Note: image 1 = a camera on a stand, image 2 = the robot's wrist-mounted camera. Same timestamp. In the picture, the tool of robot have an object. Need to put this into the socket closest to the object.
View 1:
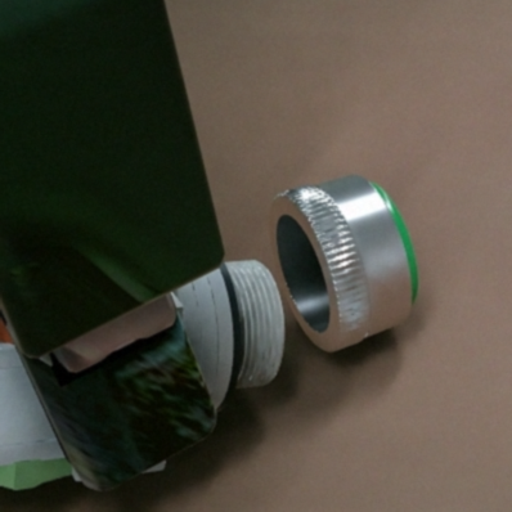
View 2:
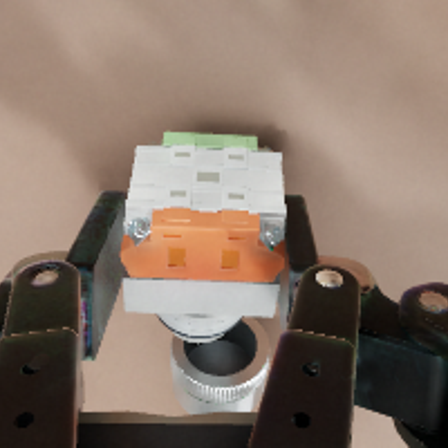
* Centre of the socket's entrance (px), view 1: (302, 273)
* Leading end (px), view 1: (259, 322)
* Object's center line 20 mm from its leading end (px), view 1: (144, 333)
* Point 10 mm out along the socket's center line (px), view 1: (248, 292)
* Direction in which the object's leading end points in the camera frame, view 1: [0.86, -0.05, 0.51]
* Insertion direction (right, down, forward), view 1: [0.86, -0.29, 0.41]
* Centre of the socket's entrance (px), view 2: (220, 343)
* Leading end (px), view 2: (199, 307)
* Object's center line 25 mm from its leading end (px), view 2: (203, 254)
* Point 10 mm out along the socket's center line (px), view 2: (222, 317)
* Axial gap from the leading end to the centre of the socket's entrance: 11.2 mm
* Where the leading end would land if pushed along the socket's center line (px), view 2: (198, 336)
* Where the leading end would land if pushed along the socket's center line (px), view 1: (320, 301)
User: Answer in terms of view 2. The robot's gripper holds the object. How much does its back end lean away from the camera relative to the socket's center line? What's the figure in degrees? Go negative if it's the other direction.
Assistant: -15
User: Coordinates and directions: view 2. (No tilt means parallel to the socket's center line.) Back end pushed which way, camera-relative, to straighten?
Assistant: Away from the camera.
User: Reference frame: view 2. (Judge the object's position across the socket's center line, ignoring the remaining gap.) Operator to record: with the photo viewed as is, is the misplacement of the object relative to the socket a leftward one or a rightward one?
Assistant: Leftward
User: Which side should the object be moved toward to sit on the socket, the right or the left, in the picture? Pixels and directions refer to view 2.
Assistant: right
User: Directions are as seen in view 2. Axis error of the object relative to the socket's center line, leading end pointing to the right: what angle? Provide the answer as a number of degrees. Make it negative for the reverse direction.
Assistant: -1
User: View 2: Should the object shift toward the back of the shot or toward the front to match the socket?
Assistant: Toward the front
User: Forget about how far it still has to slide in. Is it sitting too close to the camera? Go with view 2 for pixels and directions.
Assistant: No
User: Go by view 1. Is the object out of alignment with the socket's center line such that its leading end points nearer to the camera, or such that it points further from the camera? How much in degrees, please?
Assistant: 8° further
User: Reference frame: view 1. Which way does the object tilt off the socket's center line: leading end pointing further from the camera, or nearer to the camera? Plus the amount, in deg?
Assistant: 8° further
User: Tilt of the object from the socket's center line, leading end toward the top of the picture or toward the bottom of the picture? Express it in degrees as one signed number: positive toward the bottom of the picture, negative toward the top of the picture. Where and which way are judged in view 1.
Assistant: 13
